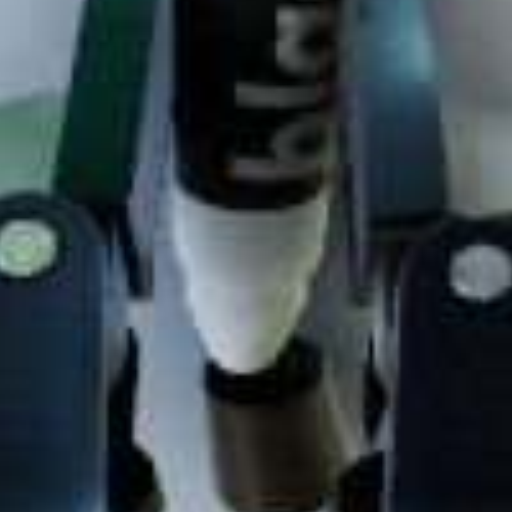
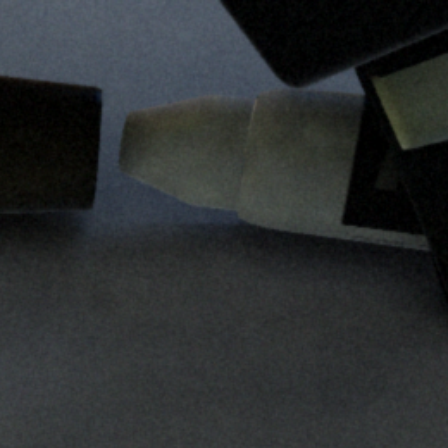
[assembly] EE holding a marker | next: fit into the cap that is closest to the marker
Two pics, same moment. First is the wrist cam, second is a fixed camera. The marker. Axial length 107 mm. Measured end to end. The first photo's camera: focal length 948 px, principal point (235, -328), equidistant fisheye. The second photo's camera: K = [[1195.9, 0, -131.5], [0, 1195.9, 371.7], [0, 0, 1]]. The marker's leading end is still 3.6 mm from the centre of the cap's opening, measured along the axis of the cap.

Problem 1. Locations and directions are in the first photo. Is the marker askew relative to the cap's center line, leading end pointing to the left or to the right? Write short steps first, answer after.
Leading end at (244, 353)
30 mm back along its center line: (251, 161)
If it were straight, that would be at (207, 162)
The difference has a component of 42.9 px to the right
At about 8.74 px/mm, that's 42.9 / 8.74 = 4.9 mm
Its rear end leans asin(4.9 / 30) = 9° that way, so its leading end points to the left
So: left

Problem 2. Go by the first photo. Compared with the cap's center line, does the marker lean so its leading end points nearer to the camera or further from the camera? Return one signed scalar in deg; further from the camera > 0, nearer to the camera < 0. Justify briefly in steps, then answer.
If it were straight, the marker would be seen about 50° from end-on
It's seen about 49° from end-on
Its rear end leans 50 - 49 = 1° nearer to the camera, so its leading end points further from the camera
So: +1

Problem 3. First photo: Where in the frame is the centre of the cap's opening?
(262, 369)

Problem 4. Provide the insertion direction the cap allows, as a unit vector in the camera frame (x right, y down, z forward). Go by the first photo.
[0.14, 0.99, -0.01]

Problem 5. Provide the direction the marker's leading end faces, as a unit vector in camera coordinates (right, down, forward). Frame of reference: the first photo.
[-0.02, 1.00, -0.01]

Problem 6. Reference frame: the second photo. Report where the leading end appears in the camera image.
(125, 142)

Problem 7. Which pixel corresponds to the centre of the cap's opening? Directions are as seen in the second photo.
(97, 149)

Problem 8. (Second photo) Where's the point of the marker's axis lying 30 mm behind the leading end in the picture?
(363, 168)

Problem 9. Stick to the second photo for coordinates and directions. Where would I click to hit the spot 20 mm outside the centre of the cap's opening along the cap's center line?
(253, 155)

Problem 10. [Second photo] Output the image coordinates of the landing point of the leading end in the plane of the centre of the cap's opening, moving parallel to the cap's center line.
(98, 141)

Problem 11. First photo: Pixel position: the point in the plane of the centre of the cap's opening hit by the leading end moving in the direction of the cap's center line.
(247, 372)

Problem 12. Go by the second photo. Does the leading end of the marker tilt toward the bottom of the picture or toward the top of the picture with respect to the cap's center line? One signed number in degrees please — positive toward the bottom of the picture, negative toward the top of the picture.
-4

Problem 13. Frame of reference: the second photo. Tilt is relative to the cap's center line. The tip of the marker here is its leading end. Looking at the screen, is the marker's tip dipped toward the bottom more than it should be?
No
